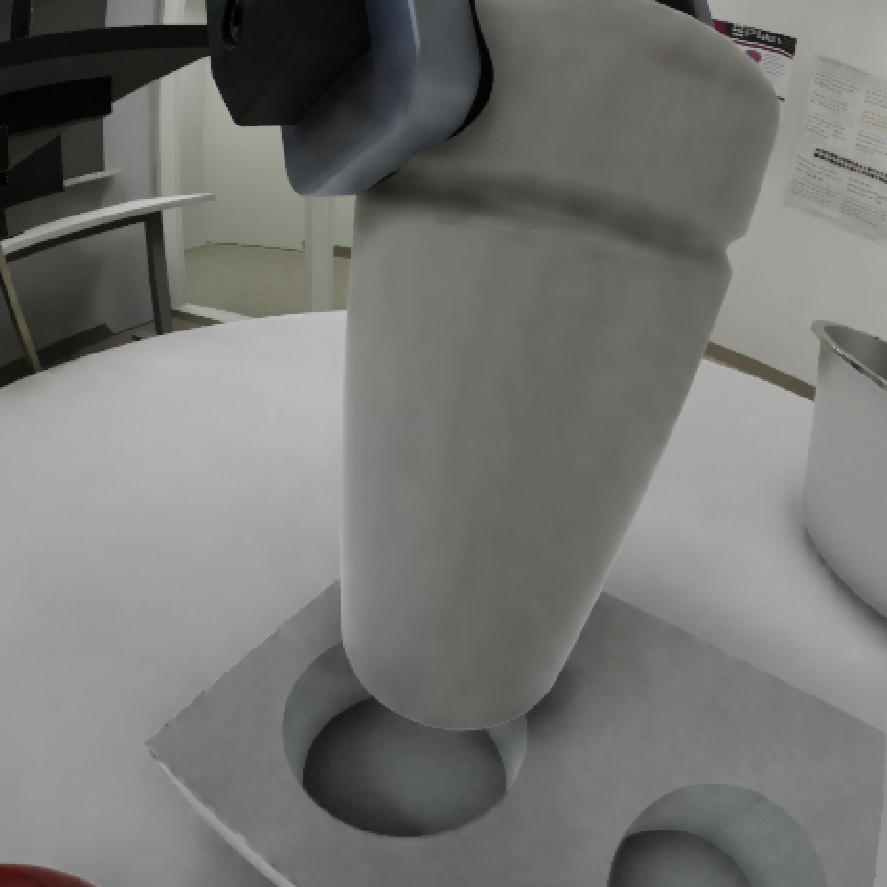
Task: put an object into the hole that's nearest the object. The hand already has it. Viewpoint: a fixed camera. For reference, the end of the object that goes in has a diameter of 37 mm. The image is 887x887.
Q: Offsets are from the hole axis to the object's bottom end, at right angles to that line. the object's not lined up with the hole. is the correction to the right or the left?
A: to the left
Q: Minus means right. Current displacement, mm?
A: -6.6 mm
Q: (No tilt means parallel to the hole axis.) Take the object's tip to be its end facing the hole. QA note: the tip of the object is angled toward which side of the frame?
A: Left
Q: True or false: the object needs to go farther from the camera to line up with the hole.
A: False
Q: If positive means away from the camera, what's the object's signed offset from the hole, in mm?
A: +15.7 mm
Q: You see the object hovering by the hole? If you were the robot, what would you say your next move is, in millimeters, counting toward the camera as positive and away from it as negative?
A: +15.7 mm
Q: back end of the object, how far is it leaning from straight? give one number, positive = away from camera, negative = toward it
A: -2°
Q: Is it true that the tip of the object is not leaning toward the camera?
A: Yes
